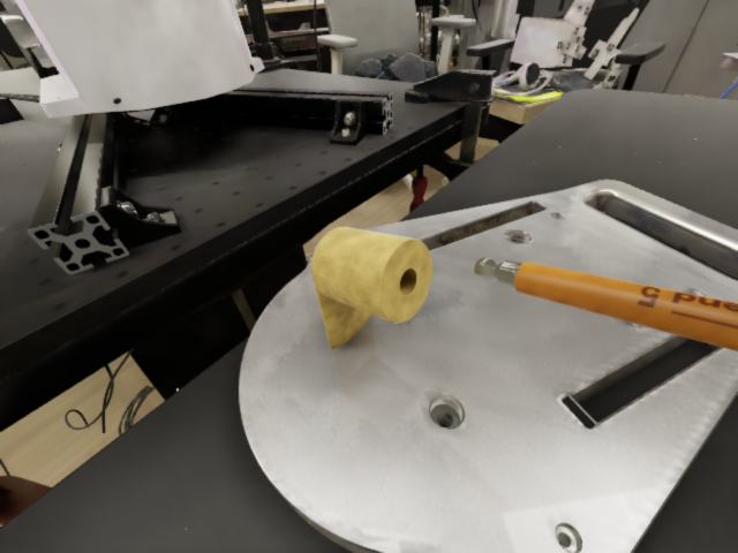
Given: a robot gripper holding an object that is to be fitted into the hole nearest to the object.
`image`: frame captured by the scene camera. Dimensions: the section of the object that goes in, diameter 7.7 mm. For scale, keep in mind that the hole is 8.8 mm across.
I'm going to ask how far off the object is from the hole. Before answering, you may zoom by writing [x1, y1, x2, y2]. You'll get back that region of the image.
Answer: [330, 110, 580, 360]
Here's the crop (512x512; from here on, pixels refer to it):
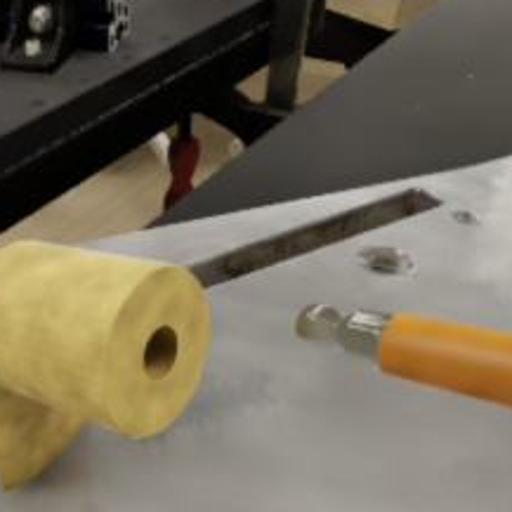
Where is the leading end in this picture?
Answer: (302, 322)
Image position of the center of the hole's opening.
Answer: (161, 353)
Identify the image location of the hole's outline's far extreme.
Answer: (176, 356)
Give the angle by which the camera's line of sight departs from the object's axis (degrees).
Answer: 62 deg
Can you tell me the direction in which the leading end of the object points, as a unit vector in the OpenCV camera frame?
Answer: [-0.66, -0.23, 0.71]
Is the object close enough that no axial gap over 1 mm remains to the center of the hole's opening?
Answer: No
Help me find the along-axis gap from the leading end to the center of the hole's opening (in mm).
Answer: 21 mm
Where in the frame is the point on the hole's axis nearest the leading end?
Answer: (290, 389)
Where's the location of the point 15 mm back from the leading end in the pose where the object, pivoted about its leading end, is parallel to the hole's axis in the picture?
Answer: (424, 346)
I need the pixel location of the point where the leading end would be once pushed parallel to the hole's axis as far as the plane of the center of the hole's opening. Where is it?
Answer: (170, 295)
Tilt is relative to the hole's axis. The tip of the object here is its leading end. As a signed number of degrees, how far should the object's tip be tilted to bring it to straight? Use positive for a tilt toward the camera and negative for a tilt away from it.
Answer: +5°
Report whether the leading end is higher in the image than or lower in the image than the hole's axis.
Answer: Higher
